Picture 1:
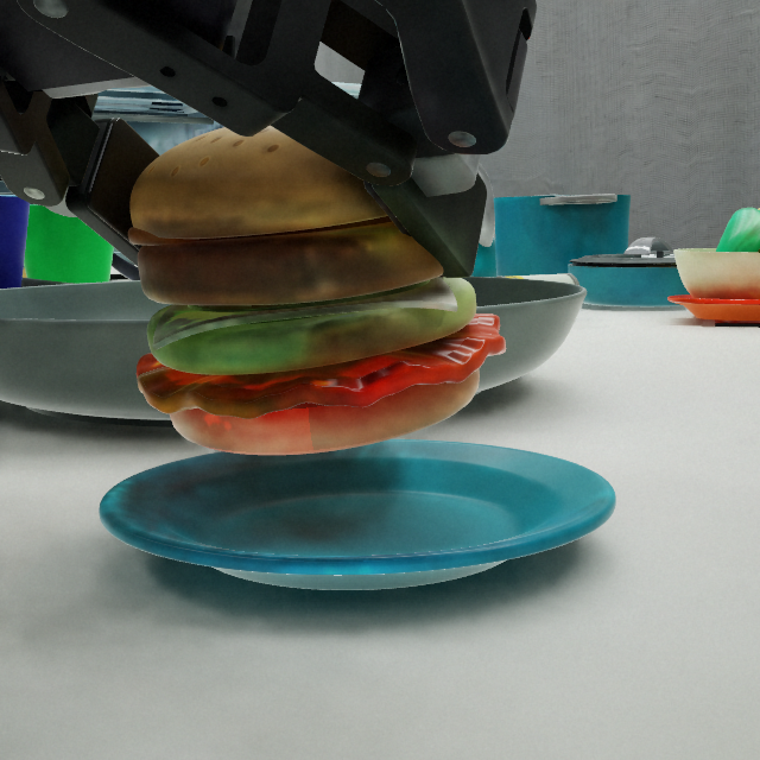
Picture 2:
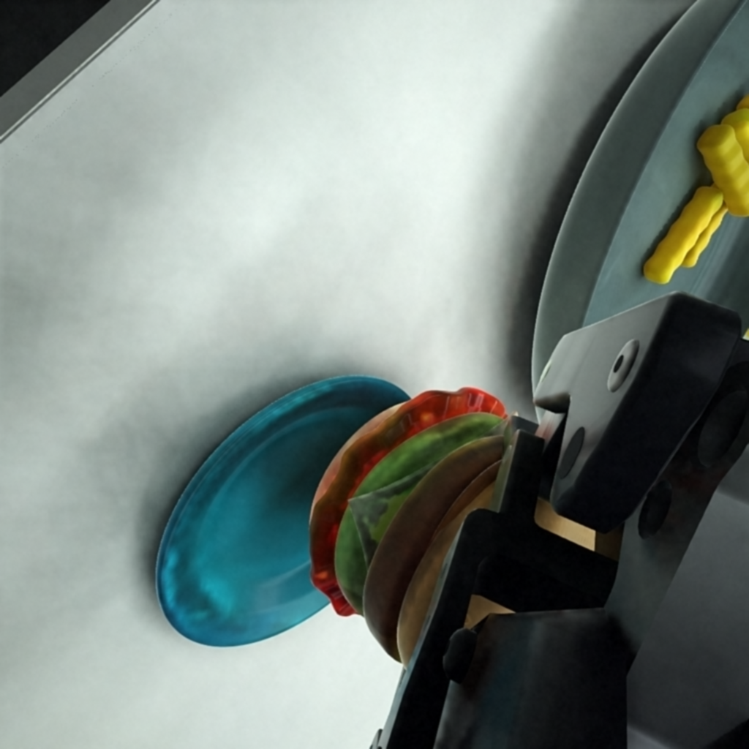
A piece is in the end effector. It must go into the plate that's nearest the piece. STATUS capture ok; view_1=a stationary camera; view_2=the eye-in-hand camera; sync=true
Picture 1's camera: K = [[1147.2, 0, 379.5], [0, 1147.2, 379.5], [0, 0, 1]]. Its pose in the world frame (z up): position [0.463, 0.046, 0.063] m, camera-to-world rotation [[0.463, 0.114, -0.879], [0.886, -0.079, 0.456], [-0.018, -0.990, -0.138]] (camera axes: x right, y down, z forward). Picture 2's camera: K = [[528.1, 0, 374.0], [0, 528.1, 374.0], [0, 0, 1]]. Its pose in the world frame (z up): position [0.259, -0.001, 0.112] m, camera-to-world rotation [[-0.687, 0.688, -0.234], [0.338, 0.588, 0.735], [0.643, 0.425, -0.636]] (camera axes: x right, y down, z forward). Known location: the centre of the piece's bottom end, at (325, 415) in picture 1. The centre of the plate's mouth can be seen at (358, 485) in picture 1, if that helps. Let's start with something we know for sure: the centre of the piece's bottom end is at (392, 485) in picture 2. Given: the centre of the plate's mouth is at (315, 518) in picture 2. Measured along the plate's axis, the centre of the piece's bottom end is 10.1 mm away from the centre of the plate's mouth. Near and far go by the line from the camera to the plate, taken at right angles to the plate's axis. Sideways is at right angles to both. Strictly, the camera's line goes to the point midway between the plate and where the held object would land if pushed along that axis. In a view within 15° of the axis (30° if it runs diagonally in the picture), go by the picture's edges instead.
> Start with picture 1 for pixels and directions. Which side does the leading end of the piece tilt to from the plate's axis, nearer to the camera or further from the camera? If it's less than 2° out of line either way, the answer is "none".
further

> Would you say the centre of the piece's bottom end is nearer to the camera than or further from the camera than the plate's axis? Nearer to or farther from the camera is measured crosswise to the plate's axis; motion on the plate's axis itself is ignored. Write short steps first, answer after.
Picture 1: leading end at (325, 415), plate at (358, 485)
Picture 2: leading end at (392, 485), plate at (315, 518)
Let g be the gap along the axis, d the offset away from picture 1's camera, and s the offset to the right in picture 1
s ≈ -6.5 mm
In picture 1 it looks 15.3 mm out along the axis: 0.97 g + 0.23 d = 15.3
In picture 2 it looks 24.7 mm across the axis (right is positive): 0.92 d - 0.4 s = 24.7
Solving: g = 10.1 mm, d = 24.0 mm
So: further

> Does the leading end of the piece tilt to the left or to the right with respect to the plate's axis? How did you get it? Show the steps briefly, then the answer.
Leading end at (325, 415)
50 mm back along its center line: (297, 183)
If it were straight, that would be at (319, 181)
The difference has a component of 21.0 px to the left
At about 4.79 px/mm, that's 21.0 / 4.79 = 4.4 mm
Its back end leans asin(4.4 / 50) = 5° that way, so its leading end points to the right
So: right

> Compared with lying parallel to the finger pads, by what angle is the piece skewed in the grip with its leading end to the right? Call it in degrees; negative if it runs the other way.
0
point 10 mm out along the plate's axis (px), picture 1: (357, 435)
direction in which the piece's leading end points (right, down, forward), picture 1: [0.10, 0.97, 0.22]
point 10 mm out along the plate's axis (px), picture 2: (334, 537)
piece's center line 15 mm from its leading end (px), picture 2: (422, 511)
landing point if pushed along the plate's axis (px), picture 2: (372, 469)
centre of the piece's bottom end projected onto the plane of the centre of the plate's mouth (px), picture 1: (326, 461)
